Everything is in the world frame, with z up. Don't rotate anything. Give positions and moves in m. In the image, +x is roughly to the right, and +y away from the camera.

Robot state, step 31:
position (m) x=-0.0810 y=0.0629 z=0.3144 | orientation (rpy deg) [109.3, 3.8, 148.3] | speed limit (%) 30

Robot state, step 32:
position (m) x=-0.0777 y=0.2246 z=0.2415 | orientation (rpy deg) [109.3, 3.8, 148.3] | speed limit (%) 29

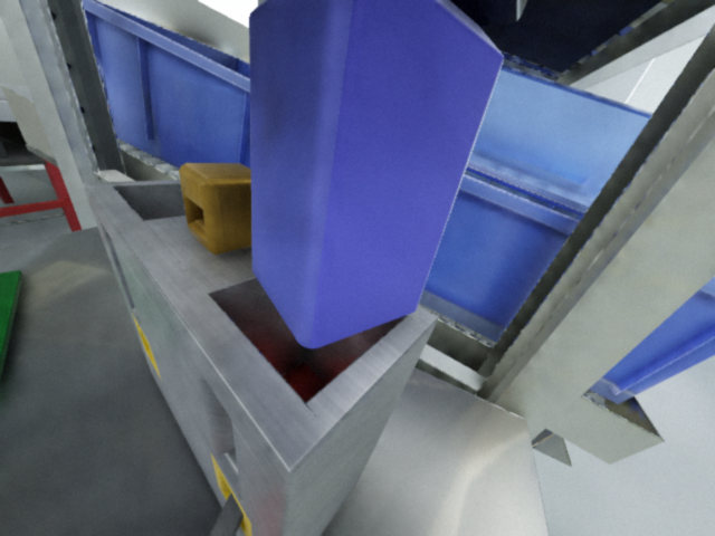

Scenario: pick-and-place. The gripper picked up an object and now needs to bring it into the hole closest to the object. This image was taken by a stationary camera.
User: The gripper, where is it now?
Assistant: x=-0.0777 y=0.2246 z=0.2415
